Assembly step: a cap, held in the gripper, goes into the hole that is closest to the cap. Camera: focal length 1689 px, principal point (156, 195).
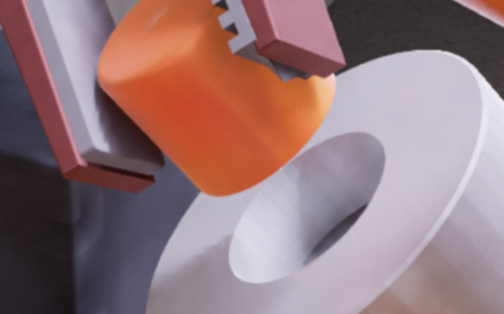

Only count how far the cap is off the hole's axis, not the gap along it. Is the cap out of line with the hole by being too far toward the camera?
Yes
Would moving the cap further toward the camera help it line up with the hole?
No
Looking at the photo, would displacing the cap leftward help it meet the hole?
Yes
